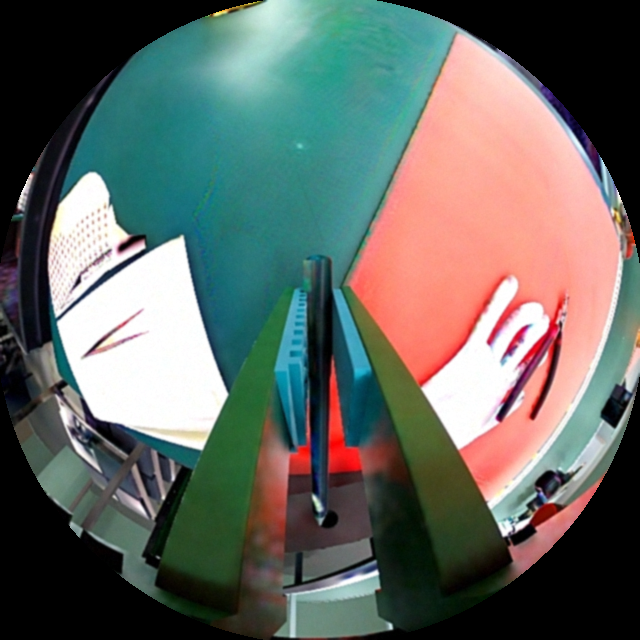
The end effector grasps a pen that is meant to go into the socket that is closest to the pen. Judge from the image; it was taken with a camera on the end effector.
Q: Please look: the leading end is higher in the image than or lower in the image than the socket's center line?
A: Lower
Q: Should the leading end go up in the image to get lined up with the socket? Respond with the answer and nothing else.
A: Yes
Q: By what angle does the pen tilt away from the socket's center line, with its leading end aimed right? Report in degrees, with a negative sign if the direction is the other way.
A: 0
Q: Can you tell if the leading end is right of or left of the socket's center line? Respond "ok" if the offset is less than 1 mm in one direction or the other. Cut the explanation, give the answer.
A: Left
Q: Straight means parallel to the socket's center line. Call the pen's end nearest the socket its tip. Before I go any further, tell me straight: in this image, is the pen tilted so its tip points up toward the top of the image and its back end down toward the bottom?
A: No
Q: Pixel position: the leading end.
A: [320, 524]
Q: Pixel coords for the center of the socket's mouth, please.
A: [327, 518]
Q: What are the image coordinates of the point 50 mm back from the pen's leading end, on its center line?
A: [319, 473]
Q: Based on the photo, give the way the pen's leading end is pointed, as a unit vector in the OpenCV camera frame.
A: [0.00, 0.99, 0.14]
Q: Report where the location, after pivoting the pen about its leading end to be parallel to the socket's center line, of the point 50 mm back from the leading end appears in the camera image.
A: [319, 515]
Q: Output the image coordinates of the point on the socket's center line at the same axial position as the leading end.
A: [327, 518]
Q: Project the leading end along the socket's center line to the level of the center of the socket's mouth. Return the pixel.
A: [320, 524]
